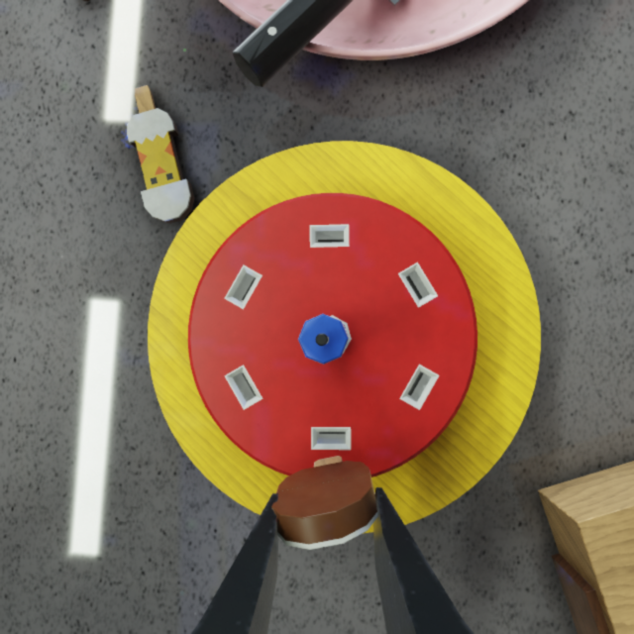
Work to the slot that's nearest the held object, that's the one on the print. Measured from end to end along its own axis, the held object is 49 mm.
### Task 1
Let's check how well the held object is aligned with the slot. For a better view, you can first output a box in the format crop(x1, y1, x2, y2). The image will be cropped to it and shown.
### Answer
crop(280, 410, 380, 510)
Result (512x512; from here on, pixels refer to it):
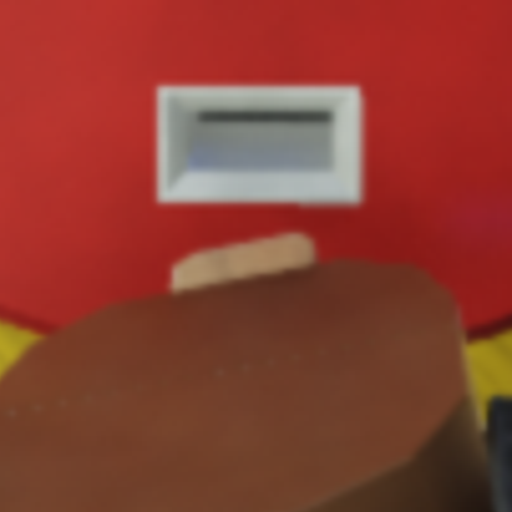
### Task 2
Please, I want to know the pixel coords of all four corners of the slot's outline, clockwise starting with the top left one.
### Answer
(173, 101), (345, 102), (345, 188), (173, 187)
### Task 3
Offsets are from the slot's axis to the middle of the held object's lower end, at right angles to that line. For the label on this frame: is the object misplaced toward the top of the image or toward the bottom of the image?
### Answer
Bottom
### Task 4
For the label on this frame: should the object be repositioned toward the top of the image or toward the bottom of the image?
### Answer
Top
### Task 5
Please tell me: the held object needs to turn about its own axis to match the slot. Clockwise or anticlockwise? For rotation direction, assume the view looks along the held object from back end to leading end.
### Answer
Clockwise
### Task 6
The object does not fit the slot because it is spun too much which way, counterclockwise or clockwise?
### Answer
counterclockwise
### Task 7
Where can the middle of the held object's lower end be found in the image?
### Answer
(249, 252)
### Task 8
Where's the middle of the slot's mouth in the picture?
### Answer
(259, 144)
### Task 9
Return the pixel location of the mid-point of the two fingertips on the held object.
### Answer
(231, 455)
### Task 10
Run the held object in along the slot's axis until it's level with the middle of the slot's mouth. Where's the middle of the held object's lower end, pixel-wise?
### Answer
(254, 211)
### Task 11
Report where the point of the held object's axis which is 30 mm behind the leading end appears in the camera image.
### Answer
(233, 444)
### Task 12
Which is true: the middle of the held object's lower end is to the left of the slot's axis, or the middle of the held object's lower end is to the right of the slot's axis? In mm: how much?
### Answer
Left, 0.3 mm
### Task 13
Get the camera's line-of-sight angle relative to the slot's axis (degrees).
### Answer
12 degrees
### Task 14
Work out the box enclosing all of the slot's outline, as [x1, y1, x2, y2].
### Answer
[173, 101, 345, 188]
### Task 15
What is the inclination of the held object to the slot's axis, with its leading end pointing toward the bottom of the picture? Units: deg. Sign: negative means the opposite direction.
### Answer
-5
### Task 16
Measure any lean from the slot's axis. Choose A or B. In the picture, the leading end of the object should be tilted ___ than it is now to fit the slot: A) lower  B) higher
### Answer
A
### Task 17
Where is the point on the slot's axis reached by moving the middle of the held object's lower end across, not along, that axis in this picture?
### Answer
(254, 181)
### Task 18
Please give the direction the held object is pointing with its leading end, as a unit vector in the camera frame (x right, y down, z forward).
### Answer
[0.05, -0.05, 1.00]
